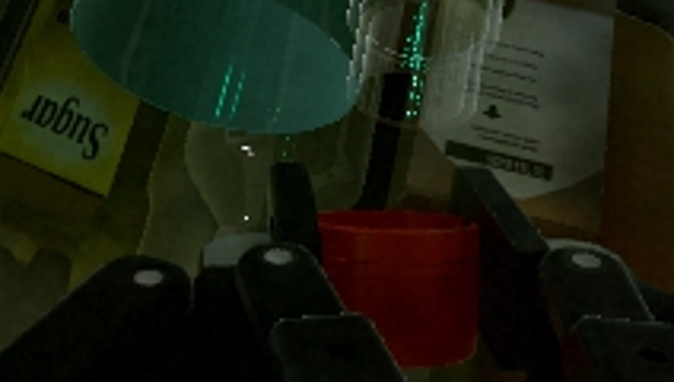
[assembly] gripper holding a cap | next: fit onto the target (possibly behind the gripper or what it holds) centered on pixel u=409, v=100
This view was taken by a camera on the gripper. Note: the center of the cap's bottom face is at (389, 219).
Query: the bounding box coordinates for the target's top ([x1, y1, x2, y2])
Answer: [345, 65, 475, 129]
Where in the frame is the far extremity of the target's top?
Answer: (404, 128)
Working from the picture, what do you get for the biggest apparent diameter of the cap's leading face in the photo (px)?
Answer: 175 px
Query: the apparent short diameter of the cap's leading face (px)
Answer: 21 px
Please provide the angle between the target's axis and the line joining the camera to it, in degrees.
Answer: 62°
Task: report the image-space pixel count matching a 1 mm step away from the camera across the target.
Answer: 2.3
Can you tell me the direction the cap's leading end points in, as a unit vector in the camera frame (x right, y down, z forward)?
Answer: [0.02, -1.00, 0.05]
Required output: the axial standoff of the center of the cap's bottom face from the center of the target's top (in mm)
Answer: 26.7 mm
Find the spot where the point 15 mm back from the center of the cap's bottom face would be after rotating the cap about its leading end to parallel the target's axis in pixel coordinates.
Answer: (375, 299)
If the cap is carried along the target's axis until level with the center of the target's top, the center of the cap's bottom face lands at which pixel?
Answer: (410, 93)
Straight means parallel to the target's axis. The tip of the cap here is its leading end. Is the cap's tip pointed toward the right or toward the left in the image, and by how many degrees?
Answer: Toward the left, 9°
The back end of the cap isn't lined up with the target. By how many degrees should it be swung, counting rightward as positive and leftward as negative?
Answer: -9°
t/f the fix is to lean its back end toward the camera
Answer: true
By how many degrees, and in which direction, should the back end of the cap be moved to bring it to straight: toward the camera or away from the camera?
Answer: 27°, toward the camera
